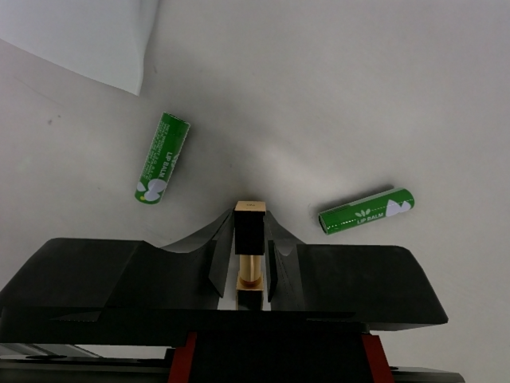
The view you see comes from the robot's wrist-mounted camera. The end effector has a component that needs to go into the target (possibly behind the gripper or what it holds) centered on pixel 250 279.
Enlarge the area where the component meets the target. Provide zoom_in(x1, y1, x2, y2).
zoom_in(200, 230, 310, 340)
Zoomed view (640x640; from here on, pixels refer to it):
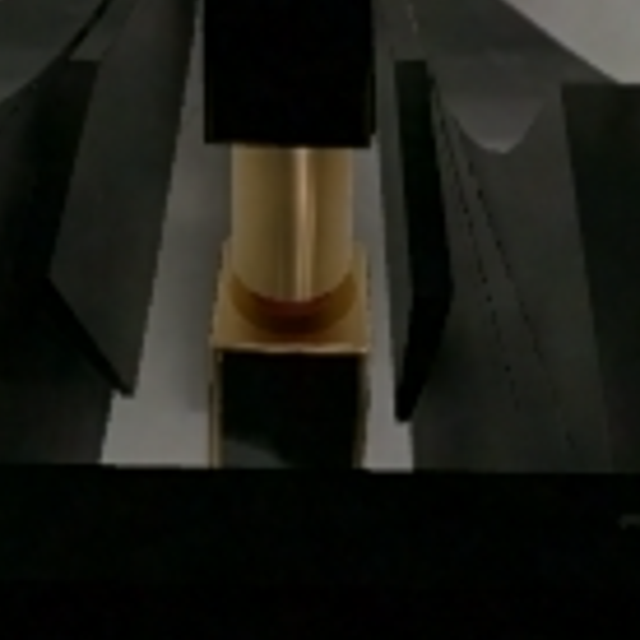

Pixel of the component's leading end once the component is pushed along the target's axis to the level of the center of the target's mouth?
(291, 295)

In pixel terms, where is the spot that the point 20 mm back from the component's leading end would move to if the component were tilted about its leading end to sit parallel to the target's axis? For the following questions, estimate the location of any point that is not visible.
(294, 171)

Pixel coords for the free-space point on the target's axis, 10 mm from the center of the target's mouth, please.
(294, 230)

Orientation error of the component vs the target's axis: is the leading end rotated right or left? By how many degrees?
1° right

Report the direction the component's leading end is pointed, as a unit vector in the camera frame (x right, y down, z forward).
[-0.02, 0.97, 0.25]

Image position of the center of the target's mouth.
(292, 287)

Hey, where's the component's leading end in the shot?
(291, 289)

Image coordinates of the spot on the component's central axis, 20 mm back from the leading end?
(292, 172)
